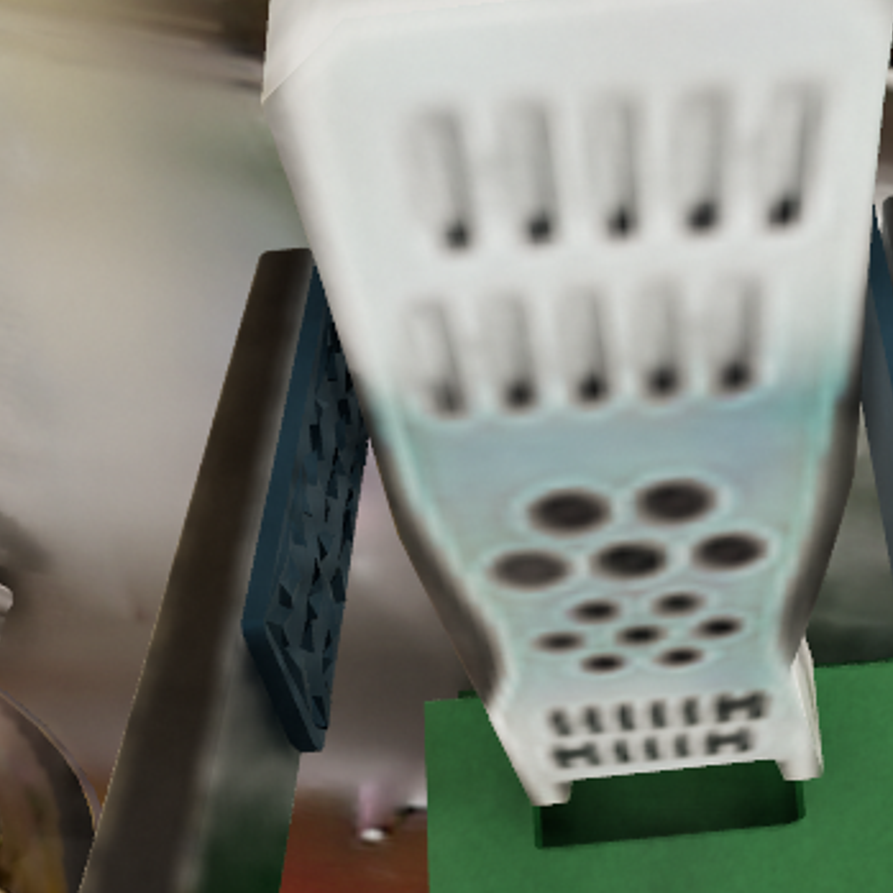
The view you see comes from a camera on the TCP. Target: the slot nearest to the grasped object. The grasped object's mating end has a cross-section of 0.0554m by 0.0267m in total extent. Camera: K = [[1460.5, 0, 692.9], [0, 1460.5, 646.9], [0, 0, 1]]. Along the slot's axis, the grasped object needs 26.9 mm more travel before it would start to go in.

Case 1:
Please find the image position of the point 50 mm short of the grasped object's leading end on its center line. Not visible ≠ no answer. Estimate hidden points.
(660, 611)
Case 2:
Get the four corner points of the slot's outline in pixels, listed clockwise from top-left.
(527, 721), (794, 698), (809, 824), (534, 849)
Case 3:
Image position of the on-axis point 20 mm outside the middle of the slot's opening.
(664, 743)
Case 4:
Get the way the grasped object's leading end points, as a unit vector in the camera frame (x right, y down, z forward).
[0.03, 0.44, 0.90]
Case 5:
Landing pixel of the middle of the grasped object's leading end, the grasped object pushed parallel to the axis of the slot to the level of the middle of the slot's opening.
(675, 771)
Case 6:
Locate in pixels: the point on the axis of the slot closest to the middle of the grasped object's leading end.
(664, 732)
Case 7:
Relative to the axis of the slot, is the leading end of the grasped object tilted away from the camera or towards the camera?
towards
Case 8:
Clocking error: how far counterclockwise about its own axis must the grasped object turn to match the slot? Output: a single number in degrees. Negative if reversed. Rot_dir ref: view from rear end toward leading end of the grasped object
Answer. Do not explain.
0
